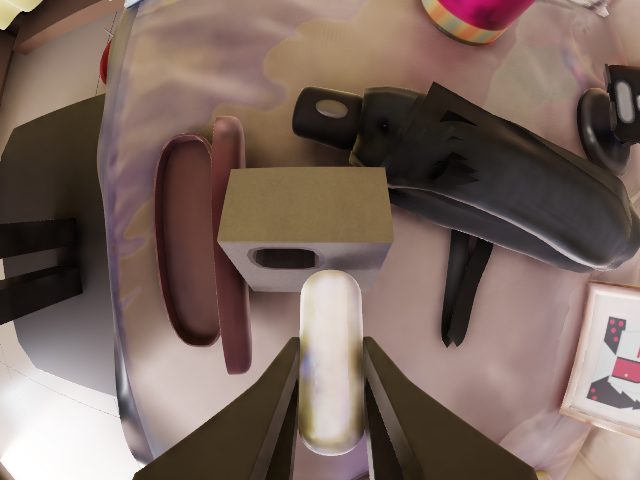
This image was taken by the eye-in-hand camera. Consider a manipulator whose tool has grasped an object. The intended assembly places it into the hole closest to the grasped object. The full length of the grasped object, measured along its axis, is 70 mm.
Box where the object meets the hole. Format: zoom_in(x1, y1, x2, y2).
zoom_in(160, 160, 480, 480)
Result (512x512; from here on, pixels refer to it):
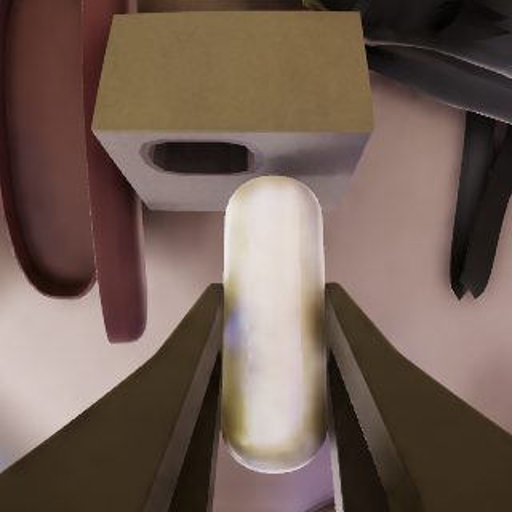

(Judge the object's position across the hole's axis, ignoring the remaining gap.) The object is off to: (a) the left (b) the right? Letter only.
b

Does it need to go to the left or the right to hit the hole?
left

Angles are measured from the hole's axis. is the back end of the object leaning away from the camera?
no

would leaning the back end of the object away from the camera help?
yes

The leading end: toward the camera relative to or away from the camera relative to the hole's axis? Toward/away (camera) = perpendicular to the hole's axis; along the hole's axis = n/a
Away

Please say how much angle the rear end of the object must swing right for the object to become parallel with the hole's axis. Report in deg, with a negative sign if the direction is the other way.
0

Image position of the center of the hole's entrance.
[201, 159]

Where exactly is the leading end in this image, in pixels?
[273, 179]

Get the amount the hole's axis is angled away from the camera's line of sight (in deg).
68

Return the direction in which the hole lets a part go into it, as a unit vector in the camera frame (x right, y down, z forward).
[0.01, -0.90, 0.44]

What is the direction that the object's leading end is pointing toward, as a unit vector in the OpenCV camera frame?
[0.00, -0.88, 0.47]

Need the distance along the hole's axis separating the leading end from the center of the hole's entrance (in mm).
3

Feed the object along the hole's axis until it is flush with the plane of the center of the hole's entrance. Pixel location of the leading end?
[273, 169]
